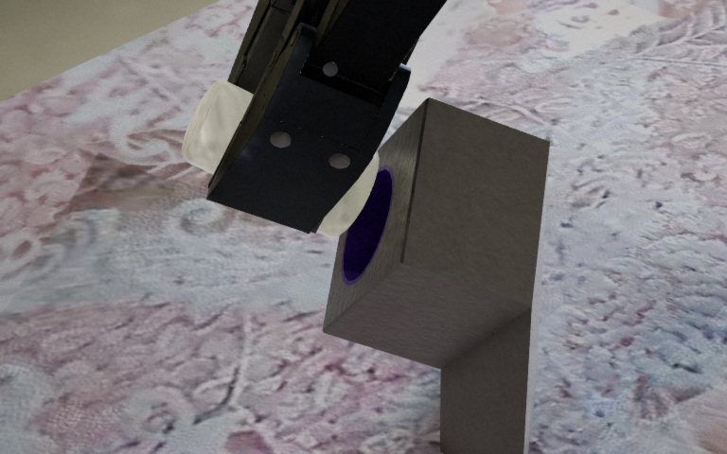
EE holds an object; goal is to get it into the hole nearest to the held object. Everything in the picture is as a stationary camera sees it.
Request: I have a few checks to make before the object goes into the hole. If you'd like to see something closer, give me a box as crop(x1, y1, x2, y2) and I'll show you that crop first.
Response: crop(140, 0, 450, 310)
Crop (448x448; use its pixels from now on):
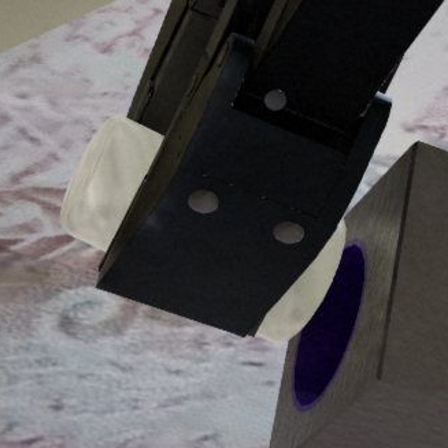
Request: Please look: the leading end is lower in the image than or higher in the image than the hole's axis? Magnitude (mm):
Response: 7 mm higher
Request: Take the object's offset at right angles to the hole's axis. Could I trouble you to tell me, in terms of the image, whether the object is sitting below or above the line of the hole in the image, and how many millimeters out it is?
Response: Above, 7 mm
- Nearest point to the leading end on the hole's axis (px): (308, 318)
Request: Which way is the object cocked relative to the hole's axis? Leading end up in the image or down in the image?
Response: Down
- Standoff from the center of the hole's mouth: 4 mm
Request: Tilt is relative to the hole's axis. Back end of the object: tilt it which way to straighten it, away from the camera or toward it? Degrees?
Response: Away from the camera, 2°
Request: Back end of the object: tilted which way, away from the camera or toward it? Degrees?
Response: Toward the camera, 2°
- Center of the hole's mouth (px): (328, 325)
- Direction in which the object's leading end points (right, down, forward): [0.86, 0.41, 0.31]
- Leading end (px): (311, 278)
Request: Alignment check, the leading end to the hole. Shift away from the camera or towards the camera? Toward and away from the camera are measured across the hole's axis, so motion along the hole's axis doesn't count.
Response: Towards
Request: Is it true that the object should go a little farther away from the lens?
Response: No
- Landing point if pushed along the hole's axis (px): (331, 285)
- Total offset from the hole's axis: 9 mm
